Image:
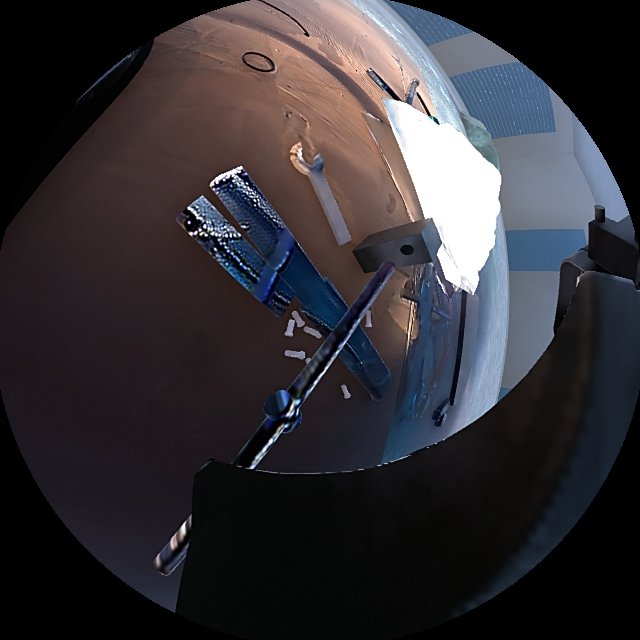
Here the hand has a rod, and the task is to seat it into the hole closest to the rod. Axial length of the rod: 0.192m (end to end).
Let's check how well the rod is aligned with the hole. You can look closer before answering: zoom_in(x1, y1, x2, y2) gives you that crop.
zoom_in(350, 230, 450, 330)
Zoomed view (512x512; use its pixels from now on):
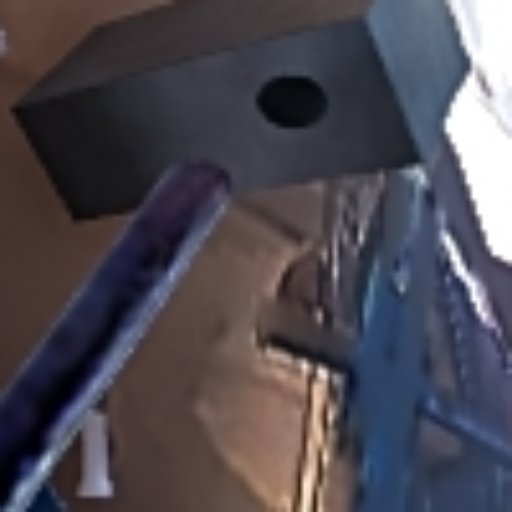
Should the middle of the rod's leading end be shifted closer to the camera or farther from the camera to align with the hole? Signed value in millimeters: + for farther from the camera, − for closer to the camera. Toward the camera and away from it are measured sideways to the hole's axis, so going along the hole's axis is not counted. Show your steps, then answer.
Leading end at [198, 182], hole at [292, 102]
Gap along the axis ≈ 20.6 mm
Pushed straight in, it lands at [259, 101]
Its miss has a component of 19.3 px farther from the camera
Scale that way ≈ 6.11 px/mm
Offset = 19.3 / 6.11 = 3.2 mm
Final answer: -3.2
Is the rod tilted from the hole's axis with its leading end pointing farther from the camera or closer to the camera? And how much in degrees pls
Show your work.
If it were straight, the rod would be seen about 41° from end-on
It's seen about 38° from end-on
Its rear end leans 41 - 38 = 3° closer to the camera, so its leading end points farther from the camera
Final answer: Farther, 3 deg
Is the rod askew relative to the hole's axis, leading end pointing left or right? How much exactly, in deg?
Left, 2 deg
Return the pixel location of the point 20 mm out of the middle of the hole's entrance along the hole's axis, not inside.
[235, 181]
